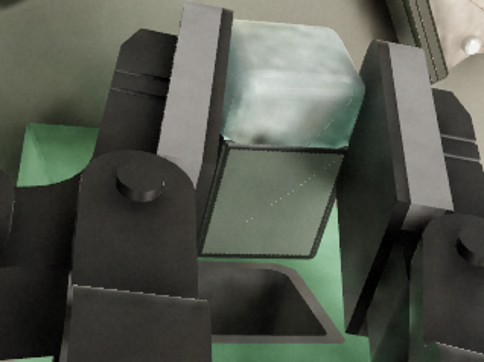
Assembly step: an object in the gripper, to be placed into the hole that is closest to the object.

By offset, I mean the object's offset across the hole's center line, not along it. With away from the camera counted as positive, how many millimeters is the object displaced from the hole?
6 mm

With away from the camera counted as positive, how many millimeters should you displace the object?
-6 mm

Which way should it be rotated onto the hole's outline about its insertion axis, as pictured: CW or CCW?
CCW

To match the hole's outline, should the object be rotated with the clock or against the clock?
against

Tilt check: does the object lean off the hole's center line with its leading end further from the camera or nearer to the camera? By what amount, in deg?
13.3° further

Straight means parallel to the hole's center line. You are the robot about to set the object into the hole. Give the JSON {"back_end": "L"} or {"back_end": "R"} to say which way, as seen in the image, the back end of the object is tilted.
{"back_end": "R"}

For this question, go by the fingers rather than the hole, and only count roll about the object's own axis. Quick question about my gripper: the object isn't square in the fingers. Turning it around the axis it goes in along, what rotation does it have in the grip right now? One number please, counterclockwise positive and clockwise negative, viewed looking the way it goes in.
14.7°

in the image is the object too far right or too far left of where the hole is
too far left
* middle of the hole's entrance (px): (240, 299)
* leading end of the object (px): (241, 224)
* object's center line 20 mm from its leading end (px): (272, 119)
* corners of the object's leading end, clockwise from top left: (170, 187), (288, 191), (316, 262), (189, 260)
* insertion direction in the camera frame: [-0.22, 0.89, 0.39]
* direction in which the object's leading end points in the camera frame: [-0.22, 0.78, 0.59]
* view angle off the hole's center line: 61.1°
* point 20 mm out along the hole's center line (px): (270, 182)
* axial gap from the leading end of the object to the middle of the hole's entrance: 9 mm
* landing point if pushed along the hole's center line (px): (228, 277)
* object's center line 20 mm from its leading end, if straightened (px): (271, 105)
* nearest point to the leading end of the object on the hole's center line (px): (254, 245)
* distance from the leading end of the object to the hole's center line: 7 mm
